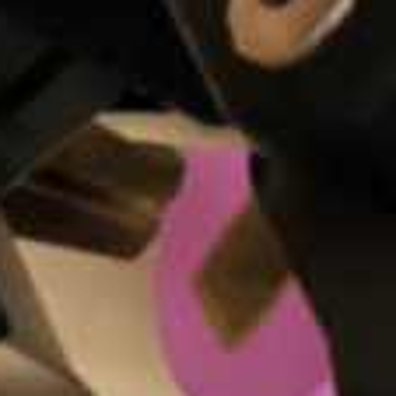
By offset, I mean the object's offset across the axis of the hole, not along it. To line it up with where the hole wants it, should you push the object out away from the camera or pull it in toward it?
Pull in
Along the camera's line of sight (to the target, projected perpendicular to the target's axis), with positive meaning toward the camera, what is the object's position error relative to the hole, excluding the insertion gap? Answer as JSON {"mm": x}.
{"mm": -2.5}
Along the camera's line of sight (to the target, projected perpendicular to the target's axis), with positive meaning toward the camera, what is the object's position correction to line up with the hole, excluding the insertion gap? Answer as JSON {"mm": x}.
{"mm": 2.5}
